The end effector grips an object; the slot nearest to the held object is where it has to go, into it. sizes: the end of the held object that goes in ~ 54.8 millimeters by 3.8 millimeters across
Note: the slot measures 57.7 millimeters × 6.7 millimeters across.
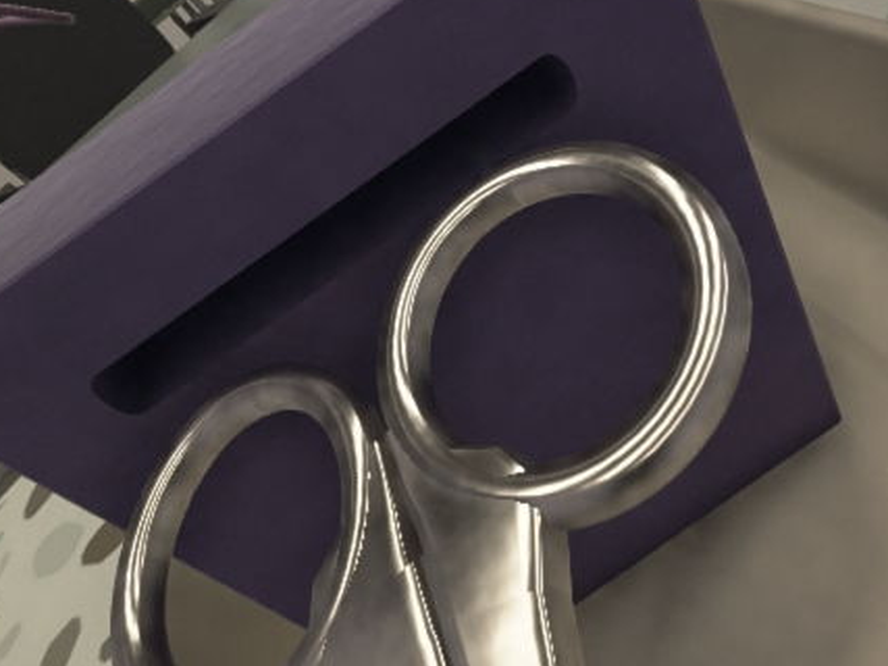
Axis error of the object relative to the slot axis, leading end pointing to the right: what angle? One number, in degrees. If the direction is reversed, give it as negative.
-2.3
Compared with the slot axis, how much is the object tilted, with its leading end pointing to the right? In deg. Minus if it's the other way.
-2.3
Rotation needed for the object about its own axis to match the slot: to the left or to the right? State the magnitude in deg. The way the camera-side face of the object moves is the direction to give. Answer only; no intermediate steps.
6.6 degrees right
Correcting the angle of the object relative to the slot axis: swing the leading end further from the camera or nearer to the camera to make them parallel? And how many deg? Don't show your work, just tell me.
9.9 degrees further
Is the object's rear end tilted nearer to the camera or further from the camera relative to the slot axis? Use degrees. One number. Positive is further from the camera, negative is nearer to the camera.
9.9
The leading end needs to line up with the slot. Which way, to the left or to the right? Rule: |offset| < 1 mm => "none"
none
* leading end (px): [345, 298]
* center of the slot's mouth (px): [335, 241]
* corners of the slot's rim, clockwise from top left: [80, 386], [557, 44], [585, 100], [132, 421]
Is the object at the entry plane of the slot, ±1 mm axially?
no
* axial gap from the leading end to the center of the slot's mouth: 11 mm
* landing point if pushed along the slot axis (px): [330, 241]
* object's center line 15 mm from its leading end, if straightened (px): [375, 416]
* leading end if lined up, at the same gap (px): [350, 298]
